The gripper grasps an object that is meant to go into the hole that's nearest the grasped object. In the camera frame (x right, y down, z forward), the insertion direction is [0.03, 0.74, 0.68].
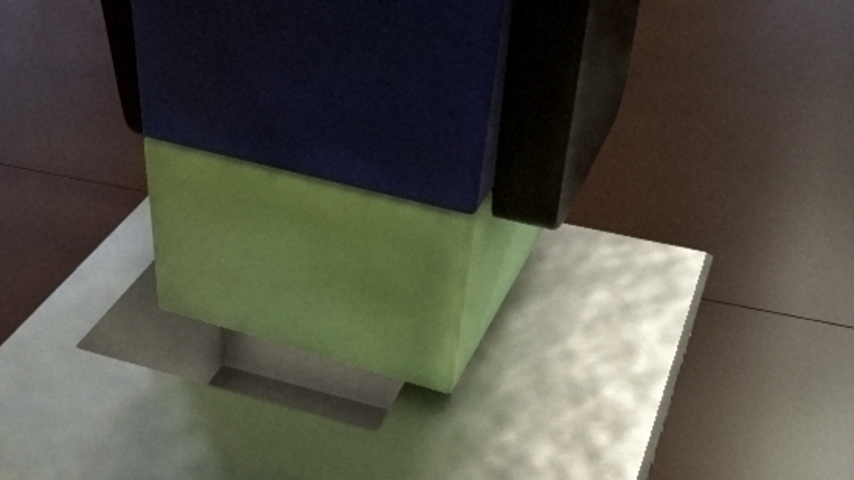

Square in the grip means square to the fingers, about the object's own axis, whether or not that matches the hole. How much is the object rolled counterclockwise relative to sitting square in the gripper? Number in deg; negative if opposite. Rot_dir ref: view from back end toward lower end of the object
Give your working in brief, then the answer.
Across its lower end, its midline runs from (227, 231) to (502, 303)
Square in the fingers, that would run from (228, 230) to (502, 304)
So it's rolled about 0°
Answer: 0
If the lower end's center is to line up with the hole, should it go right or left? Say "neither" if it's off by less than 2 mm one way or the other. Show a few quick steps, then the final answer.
Lower end at (359, 266), hole at (284, 297)
Gap along the axis ≈ 1.7 mm
Pushed straight in, it lands at (358, 279)
Its miss has a component of 73.4 px right
Scale that way ≈ 9.34 px/mm
Offset = 73.4 / 9.34 = 7.9 mm
Answer: left
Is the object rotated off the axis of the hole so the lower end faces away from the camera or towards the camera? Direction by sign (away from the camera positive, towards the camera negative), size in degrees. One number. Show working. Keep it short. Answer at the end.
If it were straight, the object would be seen about 56° from end-on
It's seen about 55° from end-on
Its back end leans 56 - 55 = 1° towards the camera, so its lower end points away from the camera
Answer: 1
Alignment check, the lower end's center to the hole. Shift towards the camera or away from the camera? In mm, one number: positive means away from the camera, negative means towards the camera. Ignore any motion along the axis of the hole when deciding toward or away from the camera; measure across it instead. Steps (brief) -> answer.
Lower end at (359, 266), hole at (284, 297)
Gap along the axis ≈ 1.7 mm
Pushed straight in, it lands at (358, 279)
Its miss has a component of 19.1 px away from the camera
Scale that way ≈ 5.39 px/mm
Offset = 19.1 / 5.39 = 3.5 mm
Answer: -3.5
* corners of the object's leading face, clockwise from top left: (288, 163), (546, 225), (450, 396), (157, 309)
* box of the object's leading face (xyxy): [157, 163, 546, 396]
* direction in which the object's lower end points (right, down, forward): [0.03, 0.72, 0.69]
